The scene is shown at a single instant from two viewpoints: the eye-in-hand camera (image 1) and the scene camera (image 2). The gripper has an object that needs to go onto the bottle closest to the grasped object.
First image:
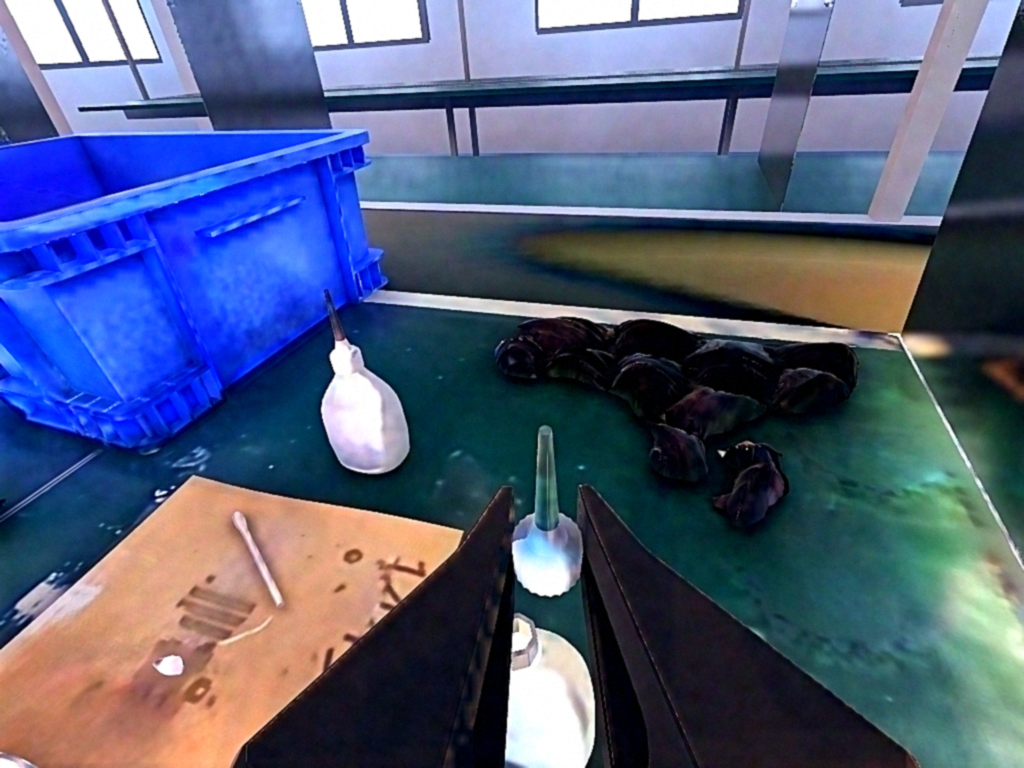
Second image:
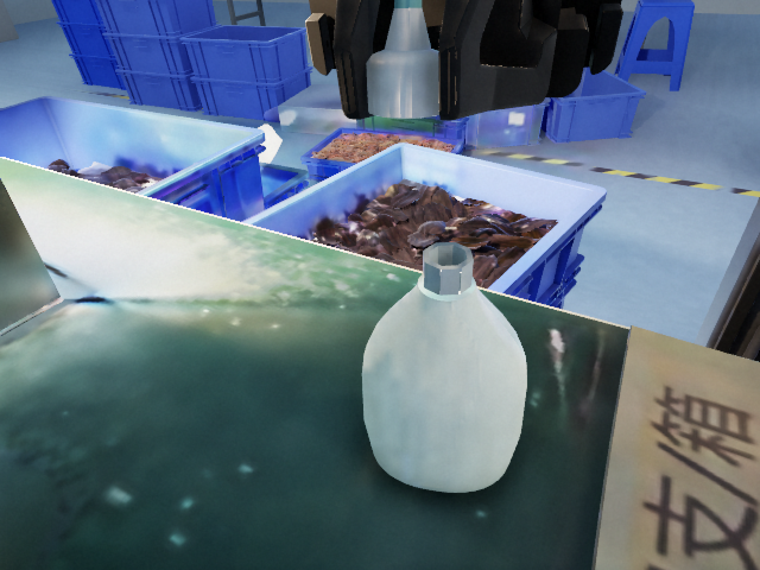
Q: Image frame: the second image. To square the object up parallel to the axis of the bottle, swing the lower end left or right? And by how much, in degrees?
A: Right, 1.1 degrees

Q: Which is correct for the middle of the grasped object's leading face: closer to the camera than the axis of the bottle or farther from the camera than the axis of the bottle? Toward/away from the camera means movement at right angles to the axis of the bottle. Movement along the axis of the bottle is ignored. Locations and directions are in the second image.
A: Farther

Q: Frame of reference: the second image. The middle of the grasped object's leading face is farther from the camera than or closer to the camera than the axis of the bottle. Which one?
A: Farther

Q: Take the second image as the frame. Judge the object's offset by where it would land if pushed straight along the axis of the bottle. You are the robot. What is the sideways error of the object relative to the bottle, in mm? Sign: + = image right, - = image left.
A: -9.3 mm

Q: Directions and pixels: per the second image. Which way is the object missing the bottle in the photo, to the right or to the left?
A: It's missing it to the left.

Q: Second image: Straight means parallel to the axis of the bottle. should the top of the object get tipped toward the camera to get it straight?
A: yes
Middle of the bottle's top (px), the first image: (515, 634)
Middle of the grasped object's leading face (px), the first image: (547, 562)
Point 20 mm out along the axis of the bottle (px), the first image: (510, 593)
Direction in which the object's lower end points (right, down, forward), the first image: [0.06, 0.73, 0.68]
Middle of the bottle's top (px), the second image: (447, 255)
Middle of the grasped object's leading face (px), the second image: (407, 111)
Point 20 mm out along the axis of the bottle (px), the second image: (450, 177)
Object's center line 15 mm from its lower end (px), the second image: (408, 29)
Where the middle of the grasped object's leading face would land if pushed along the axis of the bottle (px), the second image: (409, 250)
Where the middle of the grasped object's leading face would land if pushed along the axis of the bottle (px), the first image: (549, 636)

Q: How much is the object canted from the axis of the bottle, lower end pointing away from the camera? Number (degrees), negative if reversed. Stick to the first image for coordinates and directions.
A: 7.8

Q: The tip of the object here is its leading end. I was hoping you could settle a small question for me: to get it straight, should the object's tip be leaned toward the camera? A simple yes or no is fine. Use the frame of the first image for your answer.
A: Yes
